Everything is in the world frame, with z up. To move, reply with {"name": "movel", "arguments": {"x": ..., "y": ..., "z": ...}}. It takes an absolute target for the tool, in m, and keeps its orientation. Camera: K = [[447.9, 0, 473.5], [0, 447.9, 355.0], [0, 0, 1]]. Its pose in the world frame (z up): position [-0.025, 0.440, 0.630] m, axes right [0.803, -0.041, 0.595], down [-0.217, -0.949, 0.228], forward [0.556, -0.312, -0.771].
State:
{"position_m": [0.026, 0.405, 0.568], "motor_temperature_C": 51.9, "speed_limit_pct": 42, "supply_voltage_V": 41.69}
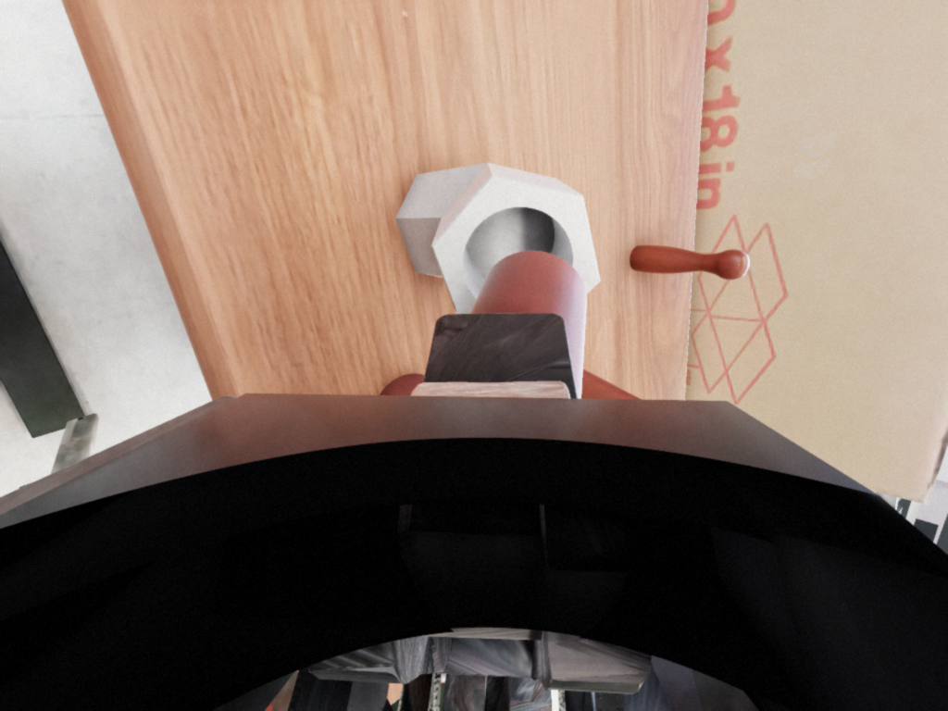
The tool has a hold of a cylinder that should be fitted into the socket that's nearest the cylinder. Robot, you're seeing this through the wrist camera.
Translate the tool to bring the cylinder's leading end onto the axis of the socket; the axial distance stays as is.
{"name": "movel", "arguments": {"x": 0.024, "y": 0.408, "z": 0.567}}
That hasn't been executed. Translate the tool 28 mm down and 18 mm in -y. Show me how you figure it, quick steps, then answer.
Now at [0.026, 0.405, 0.568]
Move by [0.000, -0.018, -0.028]
x: 0.026 + 0.000 = 0.026
y: 0.405 - 0.018 = 0.387
z: 0.568 - 0.028 = 0.540
So: {"name": "movel", "arguments": {"x": 0.026, "y": 0.387, "z": 0.540}}
